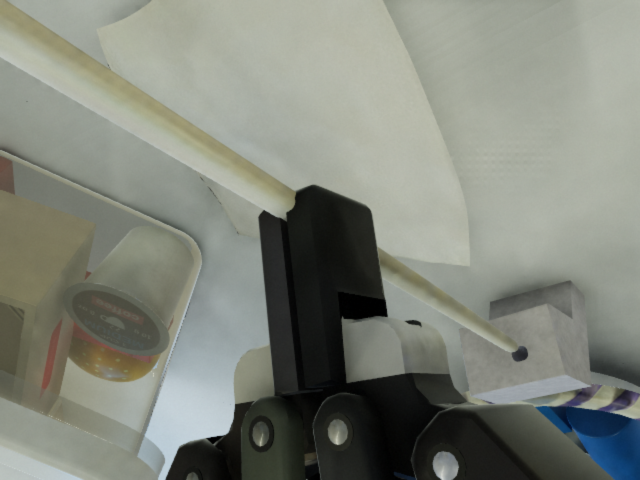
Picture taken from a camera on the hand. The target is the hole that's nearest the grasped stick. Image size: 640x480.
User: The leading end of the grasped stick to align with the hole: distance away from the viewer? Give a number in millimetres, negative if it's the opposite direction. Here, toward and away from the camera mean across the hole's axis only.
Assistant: +2.8
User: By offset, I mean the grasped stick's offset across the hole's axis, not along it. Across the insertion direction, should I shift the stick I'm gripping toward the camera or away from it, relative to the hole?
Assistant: I should shift it away from the camera.
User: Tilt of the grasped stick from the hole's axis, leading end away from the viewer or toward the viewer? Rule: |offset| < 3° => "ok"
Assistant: ok
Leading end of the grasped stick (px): [513, 347]
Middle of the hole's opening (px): [519, 353]
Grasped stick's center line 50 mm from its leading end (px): [444, 304]
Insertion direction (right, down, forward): [0.65, 0.32, 0.68]
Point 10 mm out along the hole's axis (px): [507, 348]
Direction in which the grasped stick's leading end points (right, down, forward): [0.62, 0.37, 0.70]
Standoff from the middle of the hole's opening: 11.9 mm
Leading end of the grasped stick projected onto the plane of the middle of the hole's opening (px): [528, 354]
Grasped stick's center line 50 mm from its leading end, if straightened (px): [437, 312]
